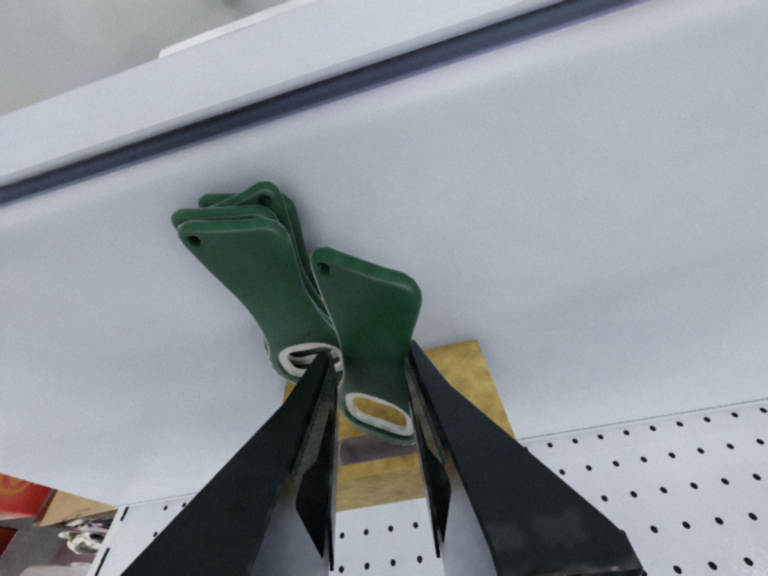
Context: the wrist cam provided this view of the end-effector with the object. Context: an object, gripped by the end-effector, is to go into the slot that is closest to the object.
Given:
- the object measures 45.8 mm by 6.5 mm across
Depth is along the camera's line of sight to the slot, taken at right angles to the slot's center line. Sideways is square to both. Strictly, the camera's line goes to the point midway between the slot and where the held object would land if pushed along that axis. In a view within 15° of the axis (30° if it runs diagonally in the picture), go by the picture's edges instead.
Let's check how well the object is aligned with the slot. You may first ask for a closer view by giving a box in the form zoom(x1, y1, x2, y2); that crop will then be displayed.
zoom(180, 196, 560, 576)
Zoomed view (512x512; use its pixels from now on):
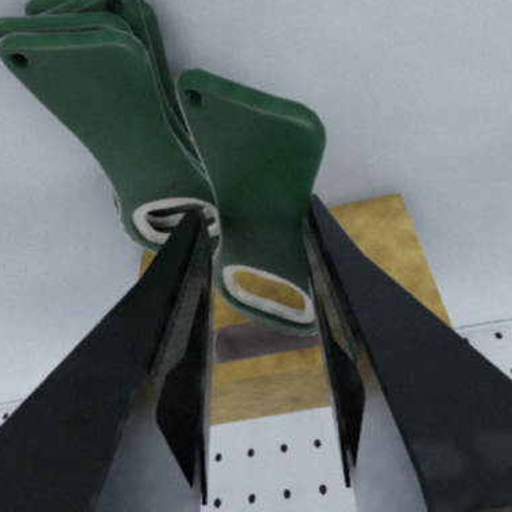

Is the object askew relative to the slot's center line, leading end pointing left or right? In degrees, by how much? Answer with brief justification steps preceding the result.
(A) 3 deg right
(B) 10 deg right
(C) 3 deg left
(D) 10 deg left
Leading end at (273, 324)
50 mm back along its center line: (262, 244)
If it were straight, that would be at (235, 259)
The difference has a component of 30.9 px right
At about 3.38 px/mm, that's 30.9 / 3.38 = 9.1 mm
Its tail end leans asin(9.1 / 50) = 10° that way, so its leading end points left
=> D

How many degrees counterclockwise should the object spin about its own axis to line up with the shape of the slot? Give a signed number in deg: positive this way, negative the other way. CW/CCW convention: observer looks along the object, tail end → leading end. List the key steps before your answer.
Across its leading end, its midline runs from (255, 318) to (292, 331)
Matched to the slot, that would run from (253, 326) to (292, 322)
So it's rolled about 25° clockwise
=> 25

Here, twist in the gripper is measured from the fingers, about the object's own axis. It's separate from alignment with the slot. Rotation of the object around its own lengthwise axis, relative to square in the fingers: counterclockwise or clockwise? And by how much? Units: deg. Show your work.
Across its leading end, its midline runs from (255, 318) to (292, 331)
Square in the fingers, that would run from (253, 326) to (292, 322)
So it's rolled about 25° clockwise
=> clockwise, 25 deg
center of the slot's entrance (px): (278, 334)
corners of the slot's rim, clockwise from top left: (215, 330), (339, 307), (345, 339), (214, 362)
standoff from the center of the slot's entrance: 8.1 mm
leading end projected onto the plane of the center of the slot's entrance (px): (278, 332)
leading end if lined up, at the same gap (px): (273, 326)
